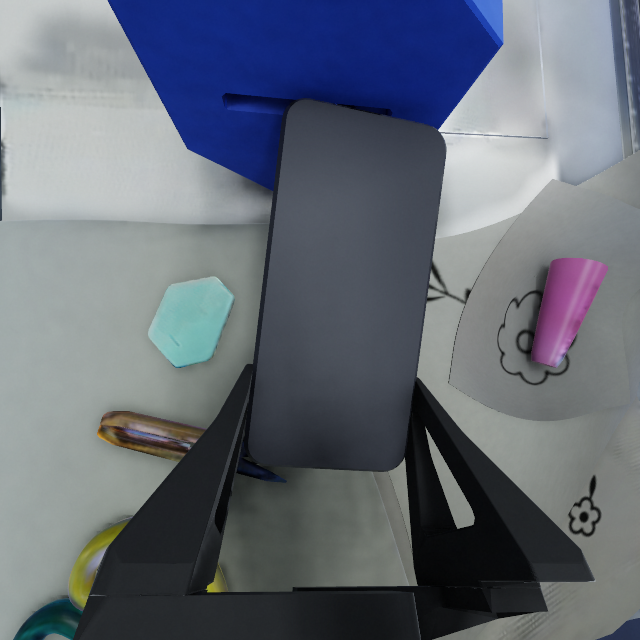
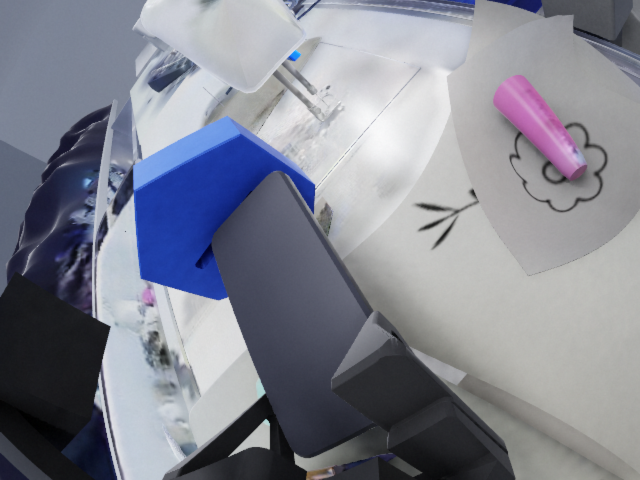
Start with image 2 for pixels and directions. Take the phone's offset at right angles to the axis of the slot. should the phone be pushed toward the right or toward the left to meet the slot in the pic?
toward the left

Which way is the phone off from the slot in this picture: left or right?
right

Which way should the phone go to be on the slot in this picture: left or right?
left

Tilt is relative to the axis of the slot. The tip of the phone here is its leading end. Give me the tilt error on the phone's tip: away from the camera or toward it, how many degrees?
Toward the camera, 7°

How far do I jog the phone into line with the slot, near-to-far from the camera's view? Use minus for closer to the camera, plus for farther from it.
+17.7 mm

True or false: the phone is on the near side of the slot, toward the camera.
True

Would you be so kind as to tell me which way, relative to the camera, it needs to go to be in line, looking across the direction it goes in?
Away from the camera
